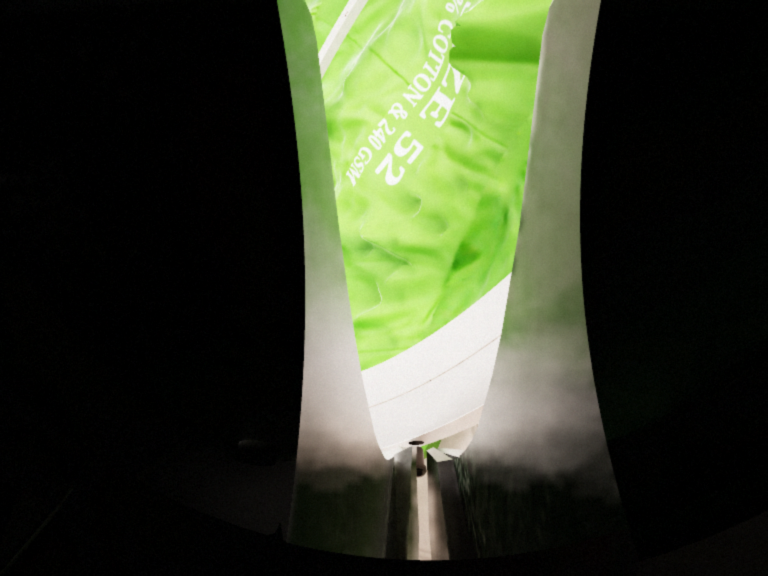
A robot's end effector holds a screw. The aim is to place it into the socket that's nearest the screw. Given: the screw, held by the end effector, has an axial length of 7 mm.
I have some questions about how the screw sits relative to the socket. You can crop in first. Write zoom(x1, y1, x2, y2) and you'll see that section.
zoom(350, 420, 450, 520)
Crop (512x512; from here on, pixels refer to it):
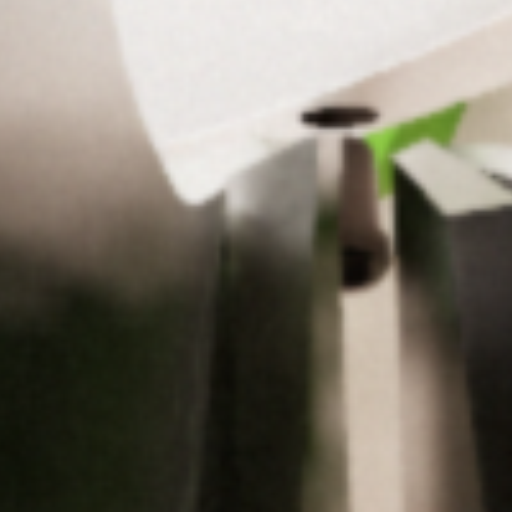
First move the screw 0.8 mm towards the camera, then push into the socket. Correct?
Not yet. Tilt the screw's back end 22° away from the camera, pivoting on its leading end. Then make that move, and guide it straight in.
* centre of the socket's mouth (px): (339, 117)
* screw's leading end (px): (338, 157)
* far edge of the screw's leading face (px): (339, 181)
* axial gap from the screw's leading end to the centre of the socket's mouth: 2.0 mm
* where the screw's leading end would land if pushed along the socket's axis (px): (335, 121)
